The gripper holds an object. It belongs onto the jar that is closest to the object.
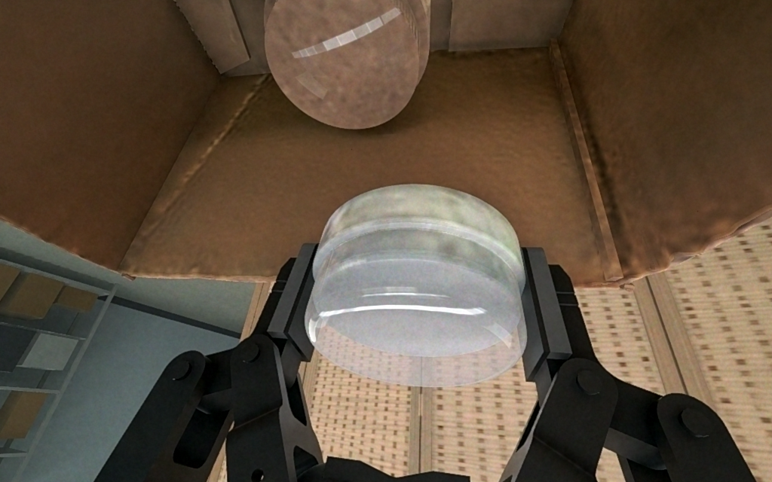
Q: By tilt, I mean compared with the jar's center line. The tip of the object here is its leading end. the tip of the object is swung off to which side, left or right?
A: right

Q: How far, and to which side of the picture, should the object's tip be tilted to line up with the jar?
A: 4° to the left

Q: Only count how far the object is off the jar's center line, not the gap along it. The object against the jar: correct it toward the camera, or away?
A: toward the camera

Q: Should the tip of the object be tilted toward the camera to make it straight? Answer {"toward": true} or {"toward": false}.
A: {"toward": true}

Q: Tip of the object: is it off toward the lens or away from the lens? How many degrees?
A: Away from the lens, 11°

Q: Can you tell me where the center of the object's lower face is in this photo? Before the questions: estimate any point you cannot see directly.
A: (416, 258)

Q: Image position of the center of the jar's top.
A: (342, 69)

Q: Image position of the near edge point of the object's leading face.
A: (441, 185)

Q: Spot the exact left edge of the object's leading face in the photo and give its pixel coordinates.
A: (322, 243)

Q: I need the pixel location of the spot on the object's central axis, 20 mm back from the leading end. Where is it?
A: (413, 306)

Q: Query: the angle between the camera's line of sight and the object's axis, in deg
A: 53

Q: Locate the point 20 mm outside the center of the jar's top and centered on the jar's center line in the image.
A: (335, 101)

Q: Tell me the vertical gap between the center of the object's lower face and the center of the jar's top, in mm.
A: 69

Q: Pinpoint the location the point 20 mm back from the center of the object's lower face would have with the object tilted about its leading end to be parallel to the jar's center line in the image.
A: (415, 311)

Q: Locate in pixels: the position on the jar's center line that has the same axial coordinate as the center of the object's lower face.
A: (310, 210)

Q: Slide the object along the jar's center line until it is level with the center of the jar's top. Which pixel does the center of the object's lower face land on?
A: (420, 128)
